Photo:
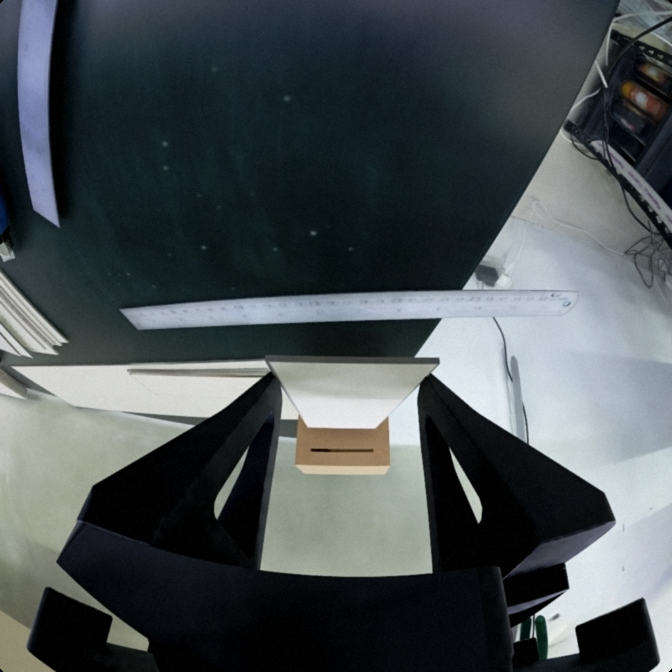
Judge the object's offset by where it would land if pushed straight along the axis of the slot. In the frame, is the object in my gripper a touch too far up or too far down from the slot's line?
up
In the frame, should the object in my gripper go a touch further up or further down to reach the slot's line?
down
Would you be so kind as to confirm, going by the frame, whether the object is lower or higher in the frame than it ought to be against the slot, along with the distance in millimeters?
Higher, 13.4 mm
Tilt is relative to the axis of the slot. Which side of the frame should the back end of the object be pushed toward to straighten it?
Left
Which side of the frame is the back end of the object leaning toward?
Right
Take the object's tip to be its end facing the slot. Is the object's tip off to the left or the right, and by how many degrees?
The left, 4°
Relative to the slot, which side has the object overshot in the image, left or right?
Right
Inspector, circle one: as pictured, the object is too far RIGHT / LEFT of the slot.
Right
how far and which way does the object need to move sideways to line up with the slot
1.3 mm left
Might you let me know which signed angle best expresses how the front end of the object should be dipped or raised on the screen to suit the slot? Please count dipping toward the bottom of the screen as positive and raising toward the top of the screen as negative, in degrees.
+9°
